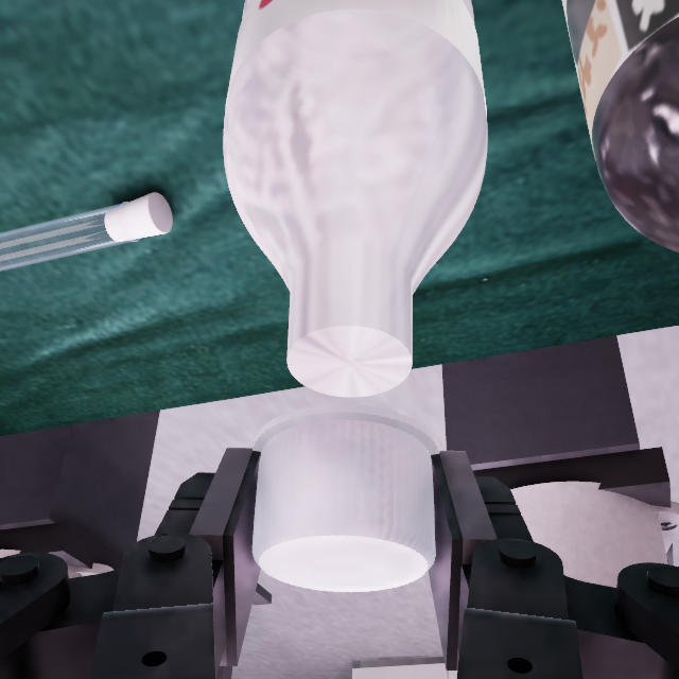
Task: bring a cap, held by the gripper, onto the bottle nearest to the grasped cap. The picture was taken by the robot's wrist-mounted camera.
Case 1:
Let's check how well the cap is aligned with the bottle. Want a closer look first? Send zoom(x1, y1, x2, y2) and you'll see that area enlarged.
zoom(100, 140, 510, 550)
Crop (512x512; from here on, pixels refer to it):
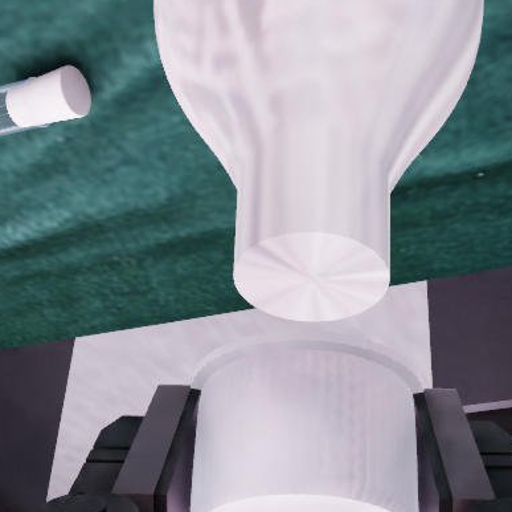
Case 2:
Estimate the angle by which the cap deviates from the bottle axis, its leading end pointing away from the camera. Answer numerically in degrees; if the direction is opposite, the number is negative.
-1.4
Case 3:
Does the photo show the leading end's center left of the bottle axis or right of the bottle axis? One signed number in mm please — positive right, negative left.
-0.2
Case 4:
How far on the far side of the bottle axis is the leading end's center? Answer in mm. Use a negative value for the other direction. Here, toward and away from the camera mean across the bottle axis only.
-4.8
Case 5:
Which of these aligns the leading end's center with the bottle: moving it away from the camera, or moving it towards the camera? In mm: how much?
4.8 mm away
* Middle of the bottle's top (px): (311, 280)
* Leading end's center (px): (307, 387)
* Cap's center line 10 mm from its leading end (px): (305, 450)
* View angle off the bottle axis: 56.0°
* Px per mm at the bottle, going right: 6.0
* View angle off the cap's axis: 63.4°
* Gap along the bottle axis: 22.6 mm
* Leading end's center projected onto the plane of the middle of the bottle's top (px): (310, 263)
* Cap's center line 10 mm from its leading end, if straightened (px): (305, 449)
